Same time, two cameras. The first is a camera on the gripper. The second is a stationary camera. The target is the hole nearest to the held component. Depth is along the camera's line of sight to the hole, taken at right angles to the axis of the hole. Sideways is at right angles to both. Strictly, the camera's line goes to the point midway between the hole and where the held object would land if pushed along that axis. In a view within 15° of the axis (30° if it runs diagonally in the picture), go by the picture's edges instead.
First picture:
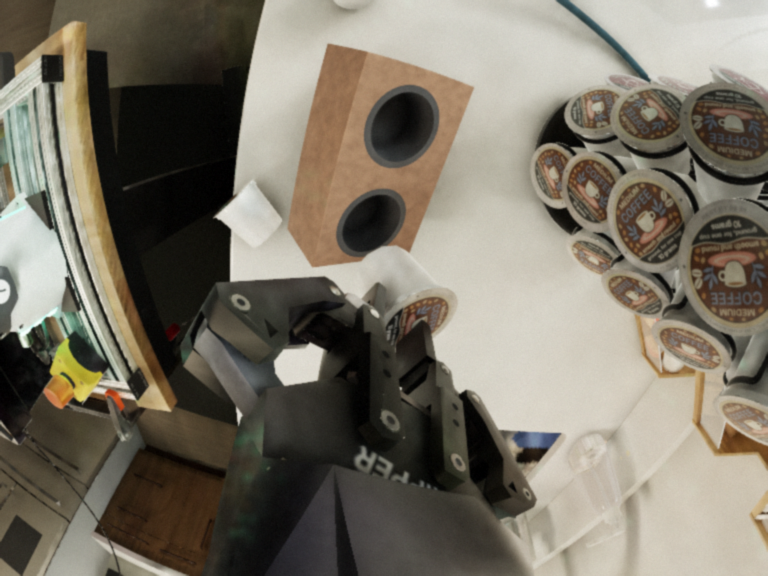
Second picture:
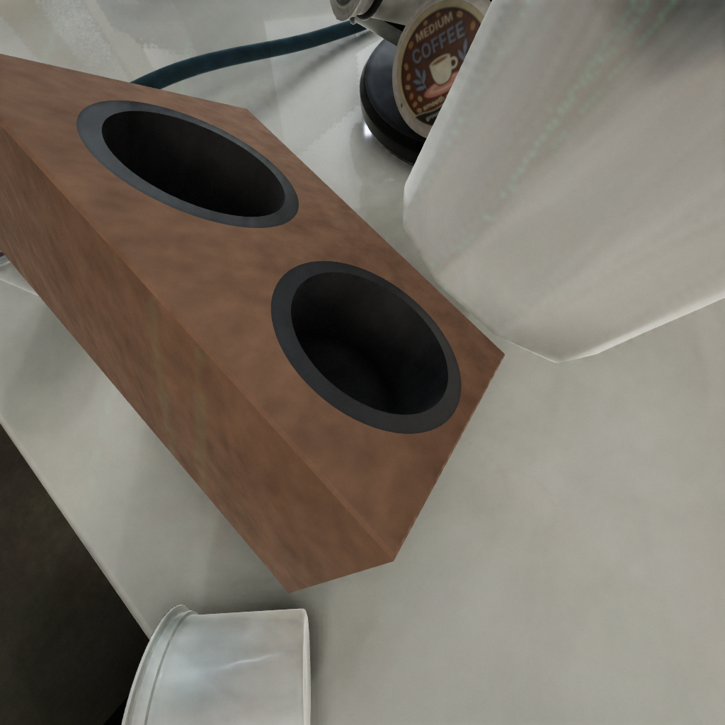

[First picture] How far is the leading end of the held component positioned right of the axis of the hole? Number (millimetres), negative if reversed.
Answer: -15.0

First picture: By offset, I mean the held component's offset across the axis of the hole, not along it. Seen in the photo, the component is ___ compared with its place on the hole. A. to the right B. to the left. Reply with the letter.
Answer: B

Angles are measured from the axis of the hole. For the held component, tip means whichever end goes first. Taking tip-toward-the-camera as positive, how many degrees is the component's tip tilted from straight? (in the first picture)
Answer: -4 degrees
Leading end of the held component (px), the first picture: (381, 269)
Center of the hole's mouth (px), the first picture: (372, 224)
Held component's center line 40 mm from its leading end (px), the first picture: (412, 315)
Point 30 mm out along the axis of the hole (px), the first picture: (396, 249)
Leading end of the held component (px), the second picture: (500, 262)
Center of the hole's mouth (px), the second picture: (377, 334)
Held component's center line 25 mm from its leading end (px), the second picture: (694, 71)
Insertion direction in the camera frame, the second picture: [-0.48, 0.58, 0.66]
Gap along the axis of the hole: 34.9 mm
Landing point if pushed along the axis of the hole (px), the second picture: (383, 383)
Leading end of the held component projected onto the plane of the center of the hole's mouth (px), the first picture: (354, 237)

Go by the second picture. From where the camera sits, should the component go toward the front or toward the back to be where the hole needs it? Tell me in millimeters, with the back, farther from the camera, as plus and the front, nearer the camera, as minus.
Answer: +12.3 mm
